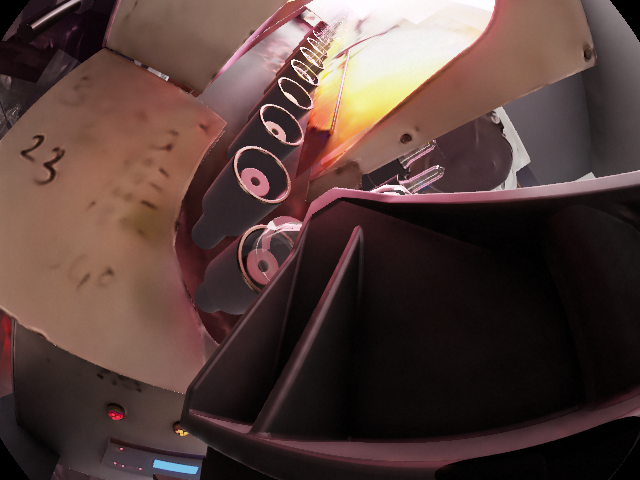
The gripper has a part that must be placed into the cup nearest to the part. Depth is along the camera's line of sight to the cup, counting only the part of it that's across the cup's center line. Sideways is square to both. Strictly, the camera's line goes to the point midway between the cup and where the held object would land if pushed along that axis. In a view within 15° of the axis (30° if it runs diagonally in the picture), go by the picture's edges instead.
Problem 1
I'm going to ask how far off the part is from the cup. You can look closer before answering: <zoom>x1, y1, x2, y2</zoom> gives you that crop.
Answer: <zoom>160, 200, 320, 360</zoom>
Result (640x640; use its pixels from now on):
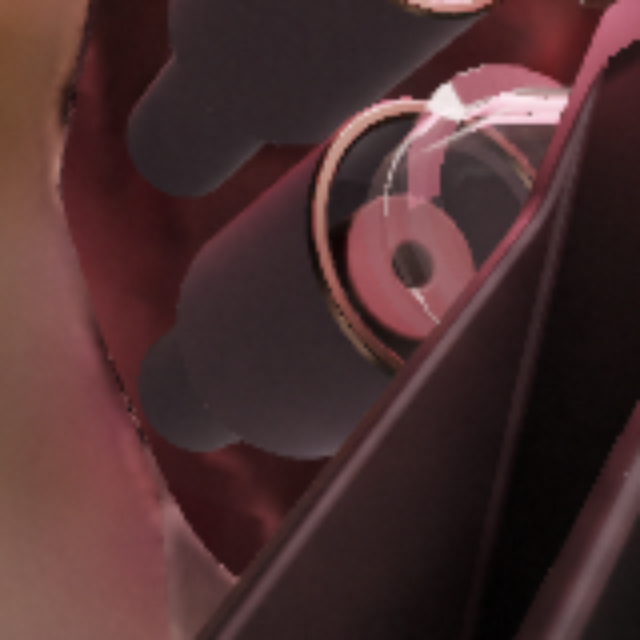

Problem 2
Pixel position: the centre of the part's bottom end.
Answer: (459, 239)

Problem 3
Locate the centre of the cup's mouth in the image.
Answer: (452, 243)

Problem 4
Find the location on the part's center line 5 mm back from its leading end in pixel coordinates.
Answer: (486, 228)

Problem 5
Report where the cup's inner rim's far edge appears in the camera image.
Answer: (538, 194)

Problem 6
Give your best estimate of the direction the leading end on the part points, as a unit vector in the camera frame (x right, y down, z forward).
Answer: [-0.70, 0.30, 0.65]

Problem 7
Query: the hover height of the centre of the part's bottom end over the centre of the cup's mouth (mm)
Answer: 7.7 mm

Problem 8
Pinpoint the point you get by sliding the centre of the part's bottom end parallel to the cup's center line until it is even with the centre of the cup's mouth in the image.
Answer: (423, 260)

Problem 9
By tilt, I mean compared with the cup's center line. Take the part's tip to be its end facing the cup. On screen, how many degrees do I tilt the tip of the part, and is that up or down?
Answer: 4°, down

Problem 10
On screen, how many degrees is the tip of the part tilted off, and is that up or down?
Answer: 4°, up

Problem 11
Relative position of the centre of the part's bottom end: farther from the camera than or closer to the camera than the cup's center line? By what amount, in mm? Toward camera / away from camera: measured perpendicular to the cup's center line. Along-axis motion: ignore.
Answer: Closer, 5.2 mm

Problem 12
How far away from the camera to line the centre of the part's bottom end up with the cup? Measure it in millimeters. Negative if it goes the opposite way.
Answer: 5.2

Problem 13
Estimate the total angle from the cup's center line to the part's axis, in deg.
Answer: 4°
